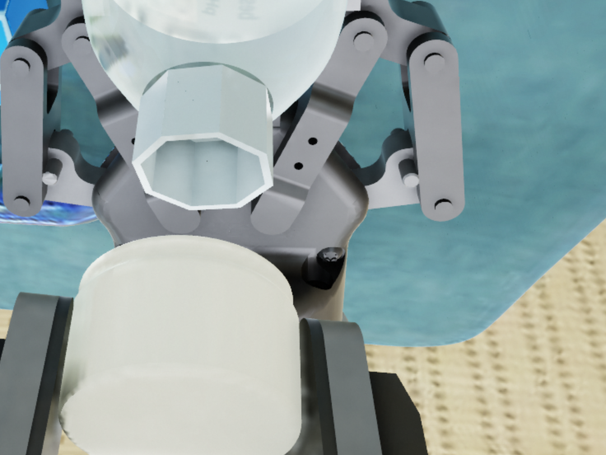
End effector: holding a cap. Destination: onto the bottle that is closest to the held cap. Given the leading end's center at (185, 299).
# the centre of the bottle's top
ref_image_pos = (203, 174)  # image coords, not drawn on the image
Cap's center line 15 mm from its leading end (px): (180, 402)
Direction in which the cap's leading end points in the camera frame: [0.05, -0.68, 0.73]
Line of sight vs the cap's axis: 57 degrees
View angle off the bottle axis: 56 degrees
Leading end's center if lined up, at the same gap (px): (194, 334)
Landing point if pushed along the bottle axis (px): (196, 131)
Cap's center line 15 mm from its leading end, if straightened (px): (178, 409)

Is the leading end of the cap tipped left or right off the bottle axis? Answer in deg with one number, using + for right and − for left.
-1

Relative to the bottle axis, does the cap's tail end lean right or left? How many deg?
Right, 1 degree

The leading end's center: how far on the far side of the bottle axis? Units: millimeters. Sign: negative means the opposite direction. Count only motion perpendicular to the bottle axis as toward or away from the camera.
-12.5

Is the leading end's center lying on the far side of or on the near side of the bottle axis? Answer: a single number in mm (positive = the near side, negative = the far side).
12.5

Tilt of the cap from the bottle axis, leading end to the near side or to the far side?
Far side
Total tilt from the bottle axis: 8 degrees
